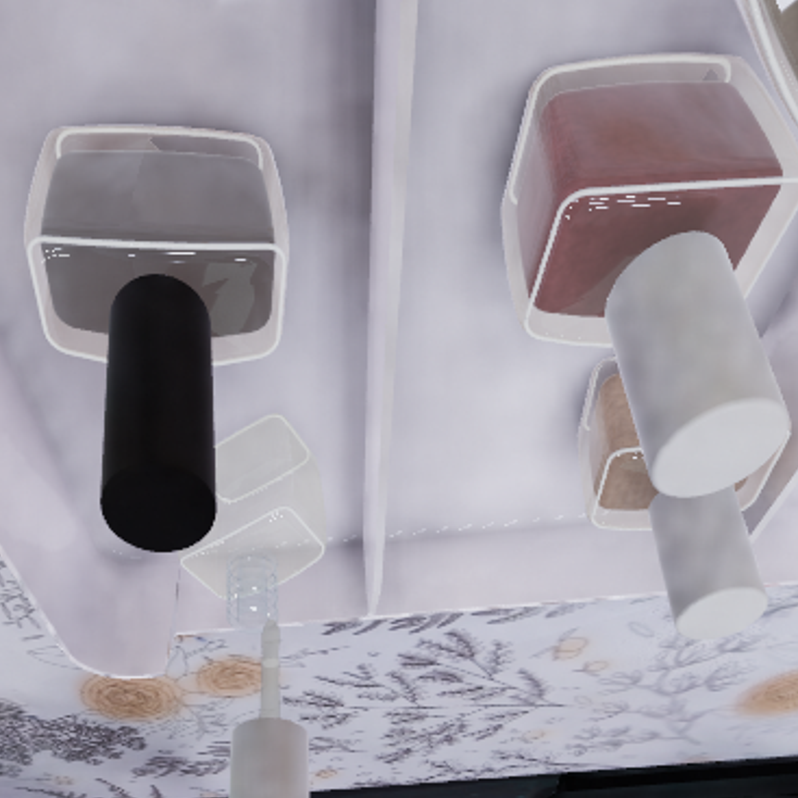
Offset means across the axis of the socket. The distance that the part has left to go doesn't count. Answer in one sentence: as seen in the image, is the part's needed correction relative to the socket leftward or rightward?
Its needed correction is leftward.
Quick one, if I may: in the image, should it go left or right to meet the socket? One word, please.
left
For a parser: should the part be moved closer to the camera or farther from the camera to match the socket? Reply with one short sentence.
It should be moved farther from the camera.
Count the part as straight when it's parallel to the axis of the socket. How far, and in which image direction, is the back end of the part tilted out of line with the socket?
2° to the left
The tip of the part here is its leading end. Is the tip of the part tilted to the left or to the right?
The tip is tilted to the right.
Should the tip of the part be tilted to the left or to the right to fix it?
The tip should be tilted to the left.
